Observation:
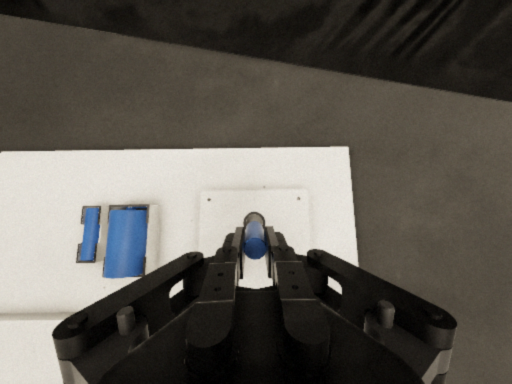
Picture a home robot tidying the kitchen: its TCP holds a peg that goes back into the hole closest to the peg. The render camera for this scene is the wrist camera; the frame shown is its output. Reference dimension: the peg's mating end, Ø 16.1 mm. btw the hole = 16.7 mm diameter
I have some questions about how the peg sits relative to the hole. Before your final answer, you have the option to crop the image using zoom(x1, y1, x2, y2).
zoom(210, 190, 310, 290)
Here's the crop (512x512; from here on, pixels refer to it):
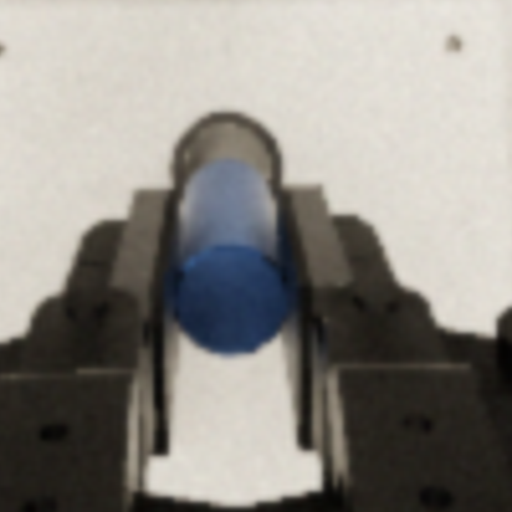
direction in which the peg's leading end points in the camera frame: [-0.01, -0.09, 1.00]

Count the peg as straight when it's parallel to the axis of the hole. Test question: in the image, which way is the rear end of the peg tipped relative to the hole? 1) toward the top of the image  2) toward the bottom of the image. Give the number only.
2

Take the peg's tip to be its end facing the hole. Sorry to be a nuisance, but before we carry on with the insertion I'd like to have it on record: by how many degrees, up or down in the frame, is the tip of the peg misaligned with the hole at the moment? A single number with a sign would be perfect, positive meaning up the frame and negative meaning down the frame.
+14°
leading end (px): [227, 199]
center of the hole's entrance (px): [226, 167]
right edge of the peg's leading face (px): [270, 198]
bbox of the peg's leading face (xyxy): [184, 157, 269, 240]
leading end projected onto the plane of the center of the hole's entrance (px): [227, 197]

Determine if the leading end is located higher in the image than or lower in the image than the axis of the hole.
lower

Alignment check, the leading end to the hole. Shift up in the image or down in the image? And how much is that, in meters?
up, 0.006 m
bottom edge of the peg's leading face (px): [227, 240]

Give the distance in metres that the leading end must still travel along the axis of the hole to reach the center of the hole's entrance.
Hard to tell when looking along the axis: about 0.000 to 0.016 m. A side view would settle it.
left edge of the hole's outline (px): [183, 167]

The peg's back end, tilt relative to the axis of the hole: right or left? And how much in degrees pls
right, 1°
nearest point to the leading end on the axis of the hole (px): [226, 168]
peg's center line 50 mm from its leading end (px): [229, 302]
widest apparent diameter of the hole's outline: 88 px
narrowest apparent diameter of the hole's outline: 86 px
